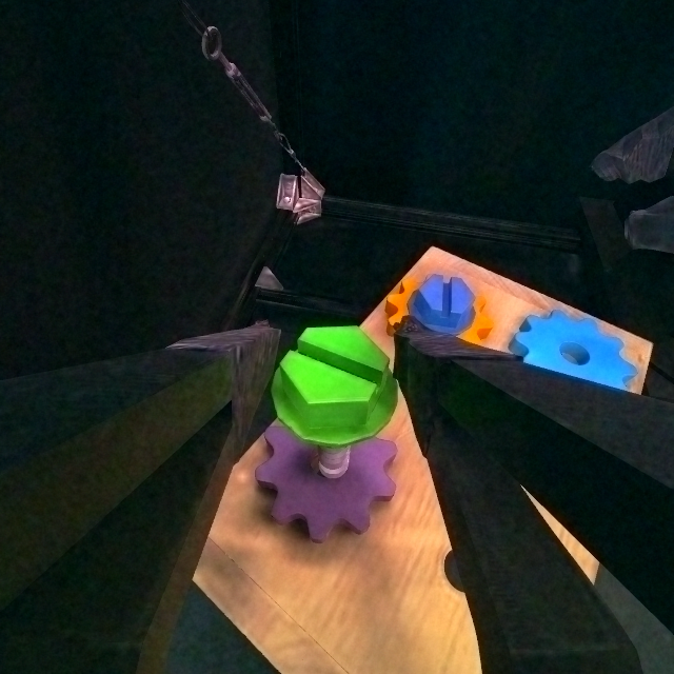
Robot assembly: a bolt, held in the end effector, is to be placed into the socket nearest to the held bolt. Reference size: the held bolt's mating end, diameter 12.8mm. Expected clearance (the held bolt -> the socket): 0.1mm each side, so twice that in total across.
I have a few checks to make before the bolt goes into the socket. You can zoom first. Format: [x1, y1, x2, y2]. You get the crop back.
[270, 390, 410, 530]
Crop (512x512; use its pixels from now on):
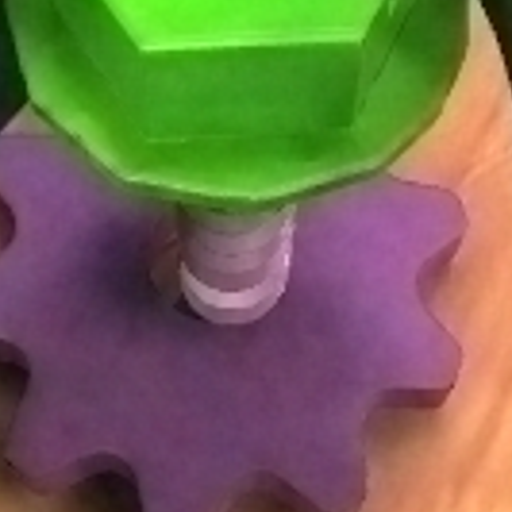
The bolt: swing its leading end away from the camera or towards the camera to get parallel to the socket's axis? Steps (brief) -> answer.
If it were straight, the bolt would be seen about 18° from end-on
It's seen about 23° from end-on
Its upper end leans 23 - 18 = 5° away from the camera, so its leading end points towards the camera
Final answer: away
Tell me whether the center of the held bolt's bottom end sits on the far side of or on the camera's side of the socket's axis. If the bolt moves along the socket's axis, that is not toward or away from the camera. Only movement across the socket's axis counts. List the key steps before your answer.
Leading end at (233, 273), socket at (212, 253)
Gap along the axis ≈ 3.5 mm
Pushed straight in, it lands at (232, 284)
Its miss has a component of 30.4 px towards the camera
Scale that way ≈ 9.8 px/mm
Offset = 30.4 / 9.8 = 3.1 mm
Final answer: camera's side
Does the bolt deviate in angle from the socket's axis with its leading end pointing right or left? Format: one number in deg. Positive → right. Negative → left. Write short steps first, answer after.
Leading end at (233, 273)
30 mm back along its center line: (235, 122)
If it were straight, that would be at (237, 154)
The difference has a component of 2.4 px left
At about 12.1 px/mm, that's 2.4 / 12.1 = 0.2 mm
Its upper end leans asin(0.2 / 30) = 0° that way
Final answer: 0
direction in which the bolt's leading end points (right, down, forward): [-0.01, 0.68, 0.74]
